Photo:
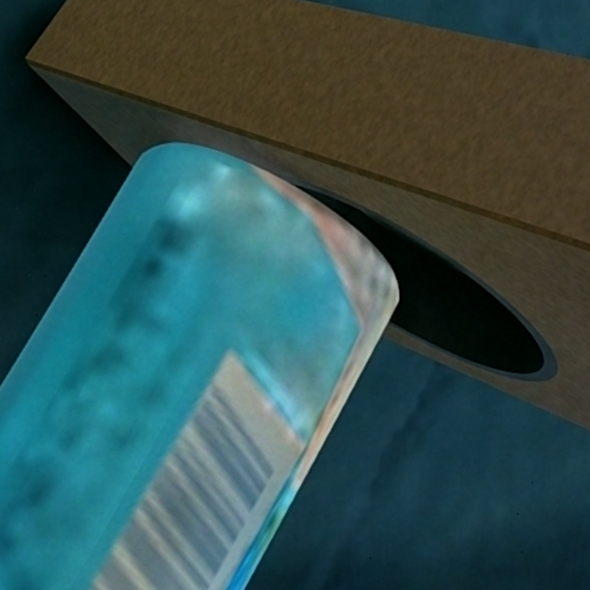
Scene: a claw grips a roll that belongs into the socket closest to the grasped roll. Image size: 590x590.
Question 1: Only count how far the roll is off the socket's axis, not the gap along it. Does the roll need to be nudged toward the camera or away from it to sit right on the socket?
Away from it
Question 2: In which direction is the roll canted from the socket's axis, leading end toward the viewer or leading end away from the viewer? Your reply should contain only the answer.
away
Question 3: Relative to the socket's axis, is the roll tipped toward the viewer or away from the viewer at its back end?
toward
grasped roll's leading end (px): (274, 220)
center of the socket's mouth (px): (390, 279)
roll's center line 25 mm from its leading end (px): (193, 360)
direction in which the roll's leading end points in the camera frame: [0.51, -0.82, 0.25]
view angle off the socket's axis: 76°
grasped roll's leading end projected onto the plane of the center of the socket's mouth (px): (281, 209)
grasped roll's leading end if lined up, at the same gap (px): (383, 290)
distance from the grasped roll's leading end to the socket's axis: 19.6 mm
